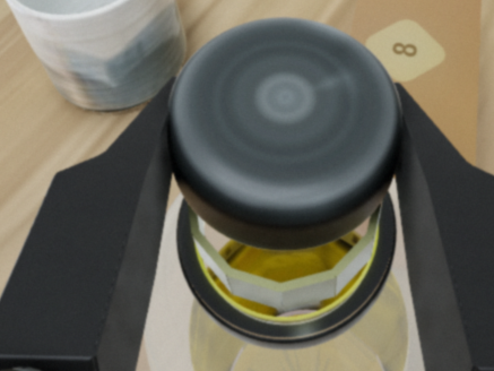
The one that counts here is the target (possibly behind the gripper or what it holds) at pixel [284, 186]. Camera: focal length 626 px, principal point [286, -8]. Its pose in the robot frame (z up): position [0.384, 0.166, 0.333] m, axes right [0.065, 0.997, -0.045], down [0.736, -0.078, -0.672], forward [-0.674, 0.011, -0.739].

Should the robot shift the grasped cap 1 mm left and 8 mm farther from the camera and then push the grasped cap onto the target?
Not yet. That move goes the wrong way. Swing the grasped cap's top 4° left, pivoting on its bottom. Move the grasped cap 1 mm left and 8 mm closer to the camera. Then push it straight on.
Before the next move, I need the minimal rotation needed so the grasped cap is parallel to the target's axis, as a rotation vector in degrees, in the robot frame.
[4, 1, 0]
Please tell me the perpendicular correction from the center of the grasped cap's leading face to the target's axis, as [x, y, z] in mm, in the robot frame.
[7.6, -0.5, 0.0]
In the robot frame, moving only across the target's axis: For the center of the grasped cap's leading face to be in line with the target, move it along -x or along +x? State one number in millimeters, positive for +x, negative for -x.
8
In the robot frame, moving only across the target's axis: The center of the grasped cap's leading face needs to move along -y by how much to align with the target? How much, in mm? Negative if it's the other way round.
1
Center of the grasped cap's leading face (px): [283, 139]
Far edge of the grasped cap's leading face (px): [274, 50]
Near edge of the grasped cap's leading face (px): [295, 252]
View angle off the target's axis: 25°
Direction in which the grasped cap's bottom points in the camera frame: [-0.02, 0.69, 0.72]
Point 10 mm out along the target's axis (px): [281, 159]
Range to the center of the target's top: 11.7 cm
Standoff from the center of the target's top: 3 mm
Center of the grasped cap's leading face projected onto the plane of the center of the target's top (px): [284, 147]
